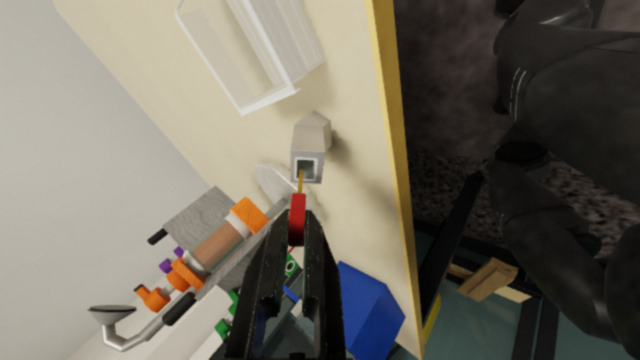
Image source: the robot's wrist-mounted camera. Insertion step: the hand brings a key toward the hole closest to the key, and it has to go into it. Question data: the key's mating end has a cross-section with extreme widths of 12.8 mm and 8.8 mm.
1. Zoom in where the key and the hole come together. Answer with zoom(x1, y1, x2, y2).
zoom(250, 110, 350, 210)
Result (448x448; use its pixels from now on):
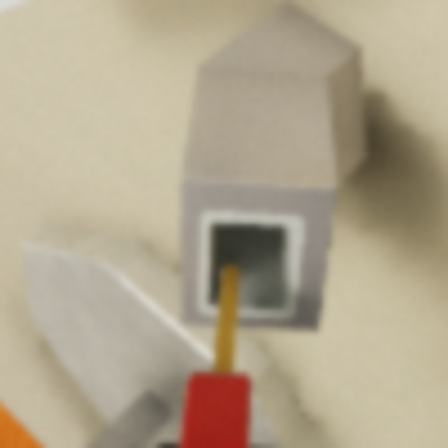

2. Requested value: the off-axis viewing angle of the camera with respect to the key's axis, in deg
40

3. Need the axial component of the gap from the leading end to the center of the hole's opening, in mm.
0.9

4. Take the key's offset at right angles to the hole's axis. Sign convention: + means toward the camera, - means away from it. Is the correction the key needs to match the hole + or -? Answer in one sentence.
The correction is +.

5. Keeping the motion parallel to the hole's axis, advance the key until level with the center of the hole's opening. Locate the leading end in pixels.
(231, 277)

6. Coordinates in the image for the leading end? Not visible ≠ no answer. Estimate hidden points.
(231, 280)

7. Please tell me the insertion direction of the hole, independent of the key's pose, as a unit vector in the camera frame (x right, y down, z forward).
[-0.03, -0.63, 0.77]

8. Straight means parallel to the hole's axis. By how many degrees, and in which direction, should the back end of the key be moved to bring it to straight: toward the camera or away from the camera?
2°, toward the camera

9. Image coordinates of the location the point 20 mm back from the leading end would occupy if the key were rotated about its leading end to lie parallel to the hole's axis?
(226, 356)

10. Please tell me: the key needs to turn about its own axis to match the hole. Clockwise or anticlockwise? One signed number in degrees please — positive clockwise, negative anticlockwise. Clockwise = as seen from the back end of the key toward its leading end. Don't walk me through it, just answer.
2

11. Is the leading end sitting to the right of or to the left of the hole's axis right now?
left

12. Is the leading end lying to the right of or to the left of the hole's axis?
left

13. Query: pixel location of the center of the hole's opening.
(249, 267)

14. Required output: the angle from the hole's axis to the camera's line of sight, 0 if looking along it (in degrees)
36

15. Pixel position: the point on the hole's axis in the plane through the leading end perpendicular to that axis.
(249, 270)

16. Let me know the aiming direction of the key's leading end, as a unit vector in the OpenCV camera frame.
[-0.01, -0.66, 0.75]
